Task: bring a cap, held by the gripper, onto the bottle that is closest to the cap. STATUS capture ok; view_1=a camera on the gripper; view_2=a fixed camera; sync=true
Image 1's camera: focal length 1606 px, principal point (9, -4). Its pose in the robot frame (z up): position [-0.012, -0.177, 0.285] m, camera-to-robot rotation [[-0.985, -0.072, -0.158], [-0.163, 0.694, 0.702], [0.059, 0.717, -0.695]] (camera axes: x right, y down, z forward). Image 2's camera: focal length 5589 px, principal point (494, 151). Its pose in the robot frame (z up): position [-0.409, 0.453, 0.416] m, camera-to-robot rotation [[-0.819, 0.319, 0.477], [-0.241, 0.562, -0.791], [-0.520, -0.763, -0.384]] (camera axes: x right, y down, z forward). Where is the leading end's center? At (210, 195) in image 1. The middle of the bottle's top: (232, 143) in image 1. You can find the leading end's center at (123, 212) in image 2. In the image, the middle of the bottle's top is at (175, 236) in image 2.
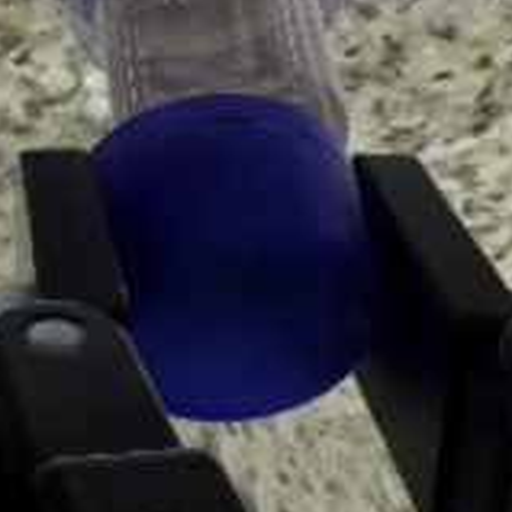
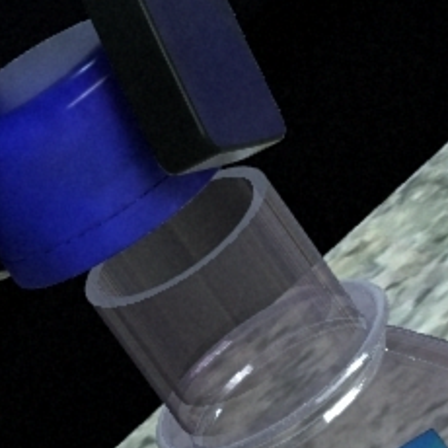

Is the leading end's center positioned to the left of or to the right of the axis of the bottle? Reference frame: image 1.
Left

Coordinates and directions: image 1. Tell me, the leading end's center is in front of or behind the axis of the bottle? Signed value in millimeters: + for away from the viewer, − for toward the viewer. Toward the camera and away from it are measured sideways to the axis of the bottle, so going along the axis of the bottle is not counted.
0

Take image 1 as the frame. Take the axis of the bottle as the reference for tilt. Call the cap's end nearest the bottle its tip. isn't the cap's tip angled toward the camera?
no

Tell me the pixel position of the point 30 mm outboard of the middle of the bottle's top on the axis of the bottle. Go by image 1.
(281, 390)

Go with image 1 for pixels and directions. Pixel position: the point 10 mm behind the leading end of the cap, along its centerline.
(223, 268)

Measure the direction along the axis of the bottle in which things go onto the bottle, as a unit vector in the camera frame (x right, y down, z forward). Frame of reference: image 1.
[-0.06, -0.72, 0.69]

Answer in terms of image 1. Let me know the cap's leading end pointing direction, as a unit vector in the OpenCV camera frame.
[-0.03, -0.63, 0.77]

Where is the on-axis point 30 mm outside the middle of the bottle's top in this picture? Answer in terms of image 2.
(34, 38)

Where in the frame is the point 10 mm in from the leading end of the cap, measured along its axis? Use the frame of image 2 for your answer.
(76, 143)

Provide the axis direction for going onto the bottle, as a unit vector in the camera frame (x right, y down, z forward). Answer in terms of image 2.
[0.52, 0.76, 0.38]

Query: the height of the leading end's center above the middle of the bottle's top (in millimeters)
6 mm

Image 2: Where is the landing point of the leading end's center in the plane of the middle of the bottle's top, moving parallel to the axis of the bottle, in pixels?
(152, 252)

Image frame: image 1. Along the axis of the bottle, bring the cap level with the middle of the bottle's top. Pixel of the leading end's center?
(202, 151)
